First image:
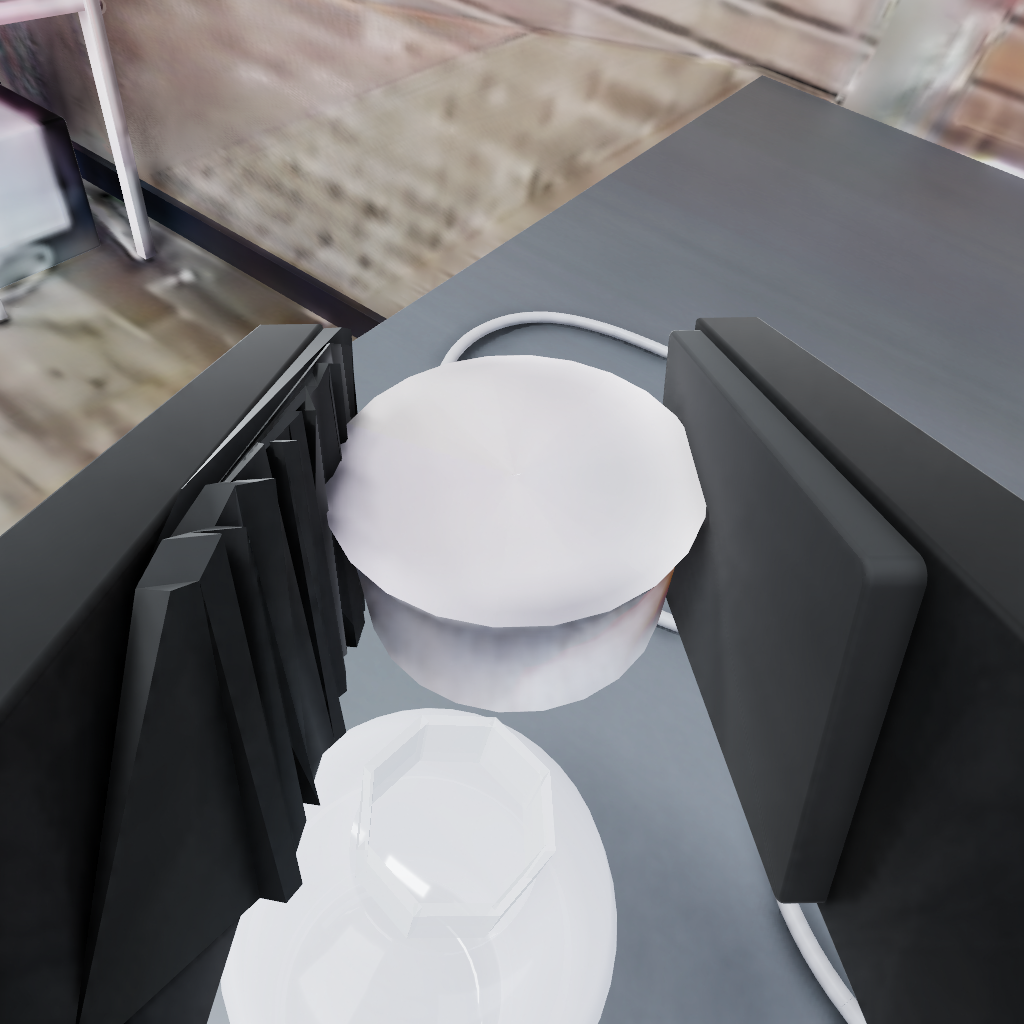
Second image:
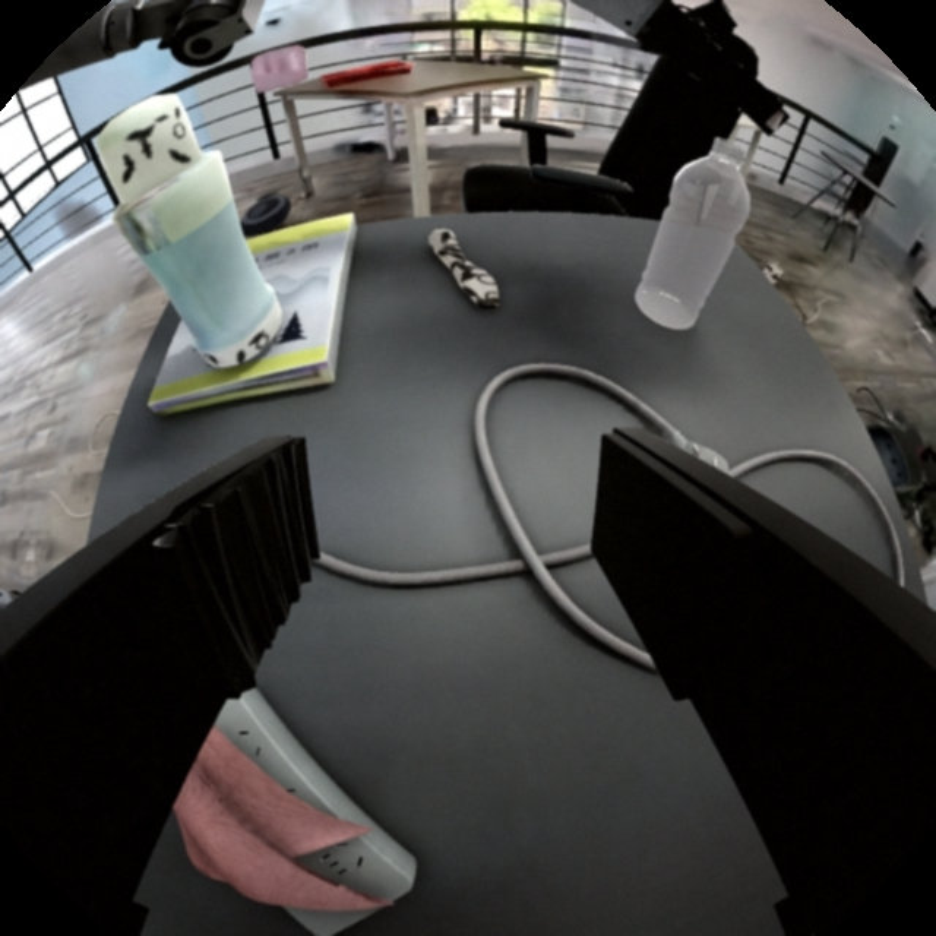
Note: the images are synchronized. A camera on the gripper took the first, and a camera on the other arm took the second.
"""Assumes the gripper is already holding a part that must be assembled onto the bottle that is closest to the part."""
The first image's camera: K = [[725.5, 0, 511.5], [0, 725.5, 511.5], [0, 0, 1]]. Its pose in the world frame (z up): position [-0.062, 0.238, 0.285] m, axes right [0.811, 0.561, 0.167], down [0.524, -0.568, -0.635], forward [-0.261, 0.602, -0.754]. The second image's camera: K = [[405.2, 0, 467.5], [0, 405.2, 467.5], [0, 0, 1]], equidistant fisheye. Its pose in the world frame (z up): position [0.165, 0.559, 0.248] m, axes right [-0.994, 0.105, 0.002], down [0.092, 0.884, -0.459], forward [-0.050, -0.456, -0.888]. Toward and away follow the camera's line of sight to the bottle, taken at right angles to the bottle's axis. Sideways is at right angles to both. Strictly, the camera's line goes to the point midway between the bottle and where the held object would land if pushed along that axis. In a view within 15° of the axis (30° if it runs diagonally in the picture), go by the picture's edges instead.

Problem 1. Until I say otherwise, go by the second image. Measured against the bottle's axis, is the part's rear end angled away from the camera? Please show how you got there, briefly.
If it were straight, the part would be seen about 86° from end-on
It's seen about 95° from end-on
Its rear end leans 95 - 86 = 9° away from the camera, so its bottom points toward the camera
Answer: Yes
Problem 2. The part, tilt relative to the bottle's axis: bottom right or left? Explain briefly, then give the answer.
Bottom at [757, 119]
10 mm back along its center line: [761, 109]
If it were straight, that would be at [760, 109]
The difference has a component of 1.1 px right
At about 1.35 px/mm, that's 1.1 / 1.35 = 0.8 mm
Its rear end leans asin(0.8 / 10) = 5° that way, so its bottom points left
Answer: Left
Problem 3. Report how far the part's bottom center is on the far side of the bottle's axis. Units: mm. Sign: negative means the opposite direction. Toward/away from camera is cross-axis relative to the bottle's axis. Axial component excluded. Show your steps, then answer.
The second image: bottom at [757, 119], bottle at [730, 144]
The first image: bottom at [514, 577], bottle at [458, 807]
Let g be the gap along the axis, d the offset away from the second image's camera, and s the offset to the right in the second image
s ≈ 13.3 mm
In the second image it looks 29.8 mm out along the axis: 0.99 g + 0.15 d = 29.8
In the first image it looks -2.2 mm across the axis (right is positive): -0.85 d - 0.53 s = -2.2
Solving: g = 31.0 mm, d = -5.7 mm
Answer: -5.7
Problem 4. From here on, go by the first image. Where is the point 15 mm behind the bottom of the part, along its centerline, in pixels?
[515, 479]
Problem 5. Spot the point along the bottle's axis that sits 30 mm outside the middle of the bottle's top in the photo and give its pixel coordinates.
[493, 704]
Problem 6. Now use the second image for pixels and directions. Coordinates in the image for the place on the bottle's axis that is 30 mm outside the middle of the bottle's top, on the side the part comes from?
[740, 113]
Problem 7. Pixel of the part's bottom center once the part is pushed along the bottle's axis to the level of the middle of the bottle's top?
[745, 152]
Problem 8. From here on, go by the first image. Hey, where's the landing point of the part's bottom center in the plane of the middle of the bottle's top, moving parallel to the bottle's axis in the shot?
[477, 703]
